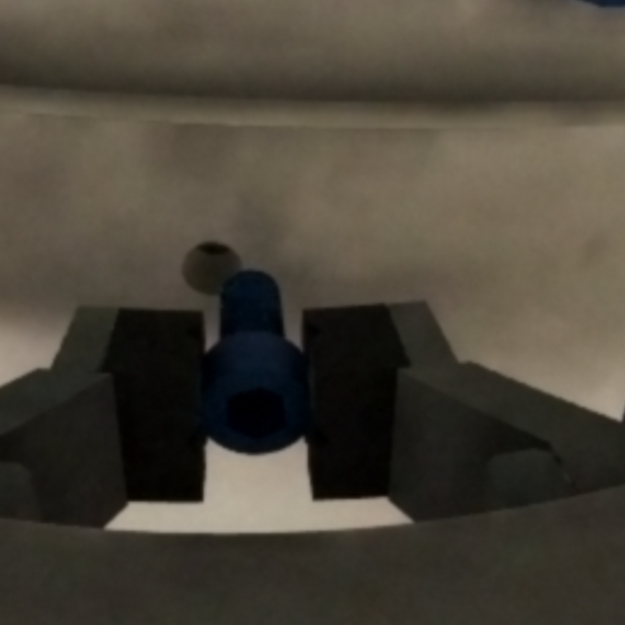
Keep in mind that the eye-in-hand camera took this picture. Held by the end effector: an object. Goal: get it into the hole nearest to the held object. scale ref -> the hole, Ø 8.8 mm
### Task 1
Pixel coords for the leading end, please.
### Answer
[250, 293]
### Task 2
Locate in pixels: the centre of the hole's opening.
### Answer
[212, 269]
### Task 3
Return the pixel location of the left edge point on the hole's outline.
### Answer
[182, 268]
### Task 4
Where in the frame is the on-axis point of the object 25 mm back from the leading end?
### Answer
[255, 399]
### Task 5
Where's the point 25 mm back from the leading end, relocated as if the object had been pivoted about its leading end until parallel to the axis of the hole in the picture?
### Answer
[254, 402]
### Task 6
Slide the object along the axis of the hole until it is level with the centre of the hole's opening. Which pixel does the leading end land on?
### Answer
[248, 266]
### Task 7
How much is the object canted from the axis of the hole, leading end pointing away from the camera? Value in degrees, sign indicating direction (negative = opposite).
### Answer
1
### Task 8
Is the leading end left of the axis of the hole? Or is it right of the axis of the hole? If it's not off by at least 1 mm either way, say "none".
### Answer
right
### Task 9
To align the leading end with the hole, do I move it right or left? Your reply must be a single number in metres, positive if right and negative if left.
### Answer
-0.005
